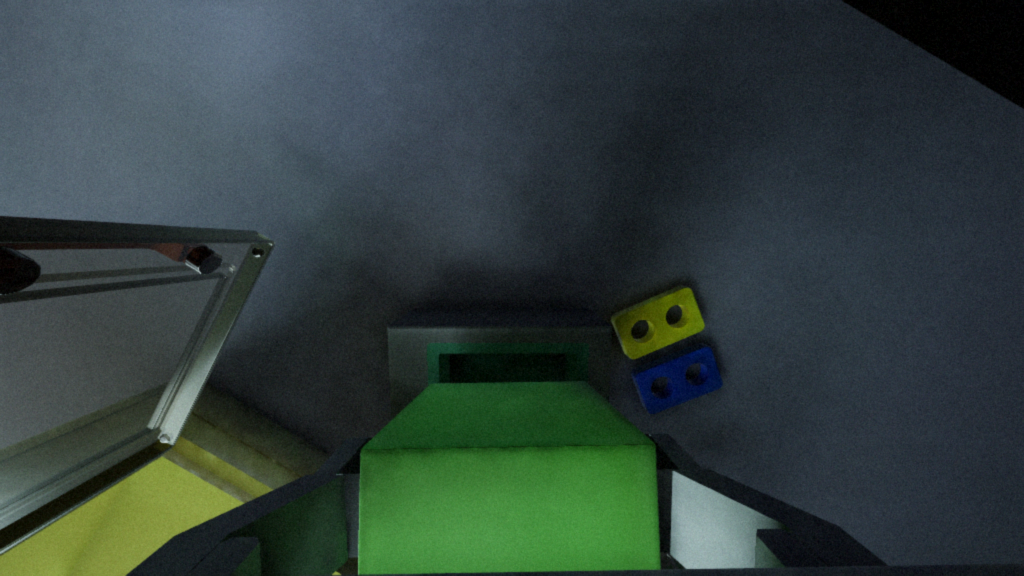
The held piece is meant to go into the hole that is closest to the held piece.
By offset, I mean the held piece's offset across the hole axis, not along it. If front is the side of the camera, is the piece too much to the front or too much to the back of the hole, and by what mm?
Too much to the back, 4 mm.
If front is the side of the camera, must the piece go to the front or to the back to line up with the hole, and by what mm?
To the front, 4 mm.
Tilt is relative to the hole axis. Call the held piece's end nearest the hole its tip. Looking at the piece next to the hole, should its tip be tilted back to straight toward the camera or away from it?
Its tip should be tilted back toward the camera.
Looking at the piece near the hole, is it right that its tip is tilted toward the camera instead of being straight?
No
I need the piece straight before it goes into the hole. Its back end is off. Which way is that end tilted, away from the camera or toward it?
Toward the camera.
